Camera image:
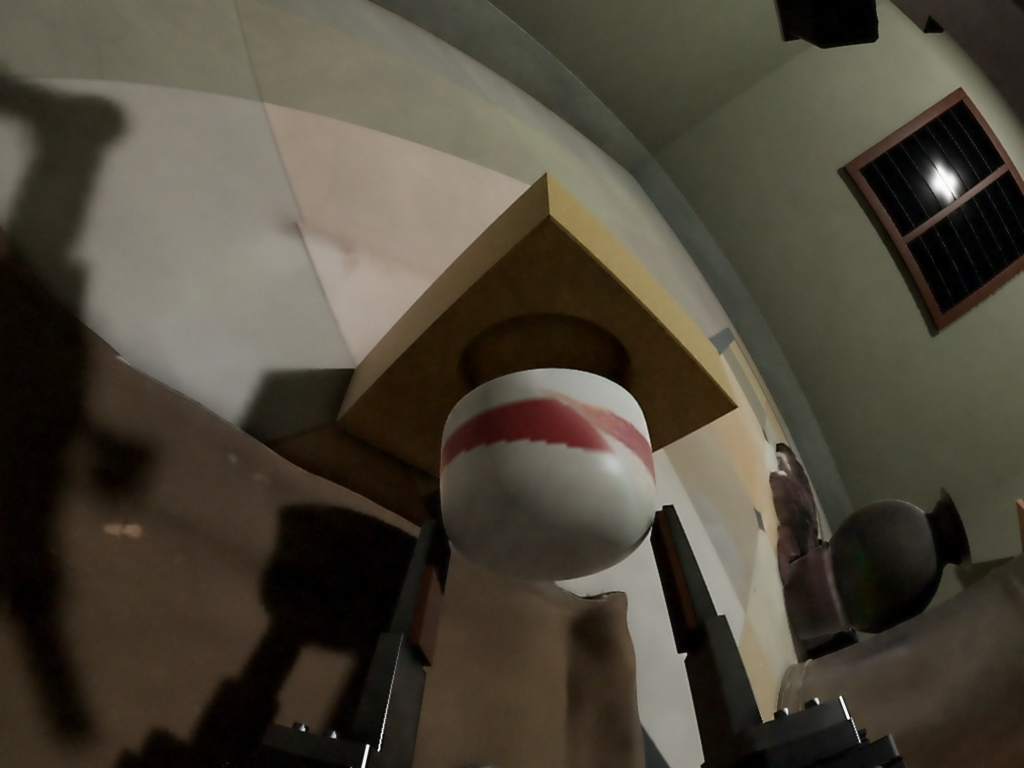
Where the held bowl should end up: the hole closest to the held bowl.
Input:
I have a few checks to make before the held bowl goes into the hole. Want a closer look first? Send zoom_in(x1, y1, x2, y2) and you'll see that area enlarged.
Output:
zoom_in(270, 170, 740, 640)
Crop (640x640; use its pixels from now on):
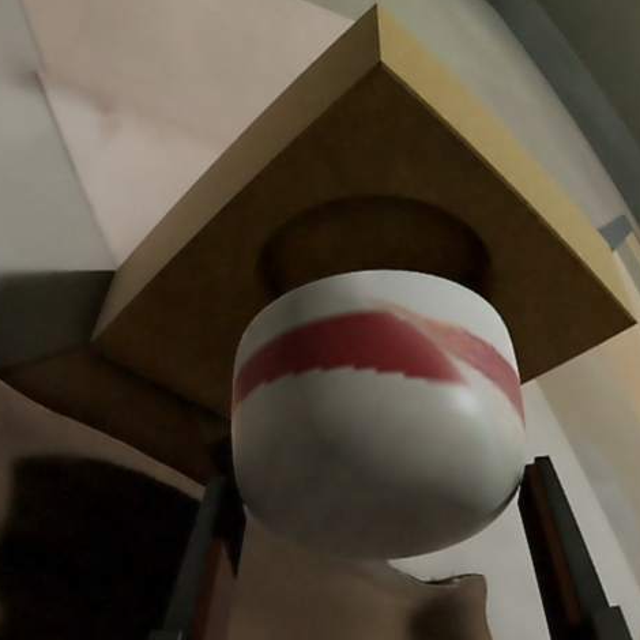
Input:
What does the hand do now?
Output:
Tilt the held bowl's tail end 3 degrees left, pivoting on its leading end. Shift the held bowl 3 mm away from the camera. Then push it straight in.
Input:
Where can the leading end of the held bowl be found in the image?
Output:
[374, 366]
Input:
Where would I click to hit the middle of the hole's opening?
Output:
[373, 291]
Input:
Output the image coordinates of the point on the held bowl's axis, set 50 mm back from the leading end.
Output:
[385, 533]
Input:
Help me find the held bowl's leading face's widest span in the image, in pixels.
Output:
272 px
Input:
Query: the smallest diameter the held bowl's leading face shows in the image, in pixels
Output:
165 px
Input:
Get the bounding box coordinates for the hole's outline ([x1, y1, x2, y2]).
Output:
[252, 194, 494, 363]
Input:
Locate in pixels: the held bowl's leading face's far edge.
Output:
[374, 434]
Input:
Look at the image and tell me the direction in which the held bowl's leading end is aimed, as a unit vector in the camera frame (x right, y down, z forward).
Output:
[-0.01, -0.72, 0.69]
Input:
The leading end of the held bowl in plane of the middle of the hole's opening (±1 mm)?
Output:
no
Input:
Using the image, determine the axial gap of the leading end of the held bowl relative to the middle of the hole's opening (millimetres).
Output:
32 mm
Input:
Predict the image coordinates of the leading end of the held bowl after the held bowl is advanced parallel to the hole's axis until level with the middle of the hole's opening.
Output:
[373, 284]
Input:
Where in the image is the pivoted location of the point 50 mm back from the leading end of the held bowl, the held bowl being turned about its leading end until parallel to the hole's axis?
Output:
[373, 534]
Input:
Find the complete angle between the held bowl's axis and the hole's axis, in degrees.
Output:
3 degrees
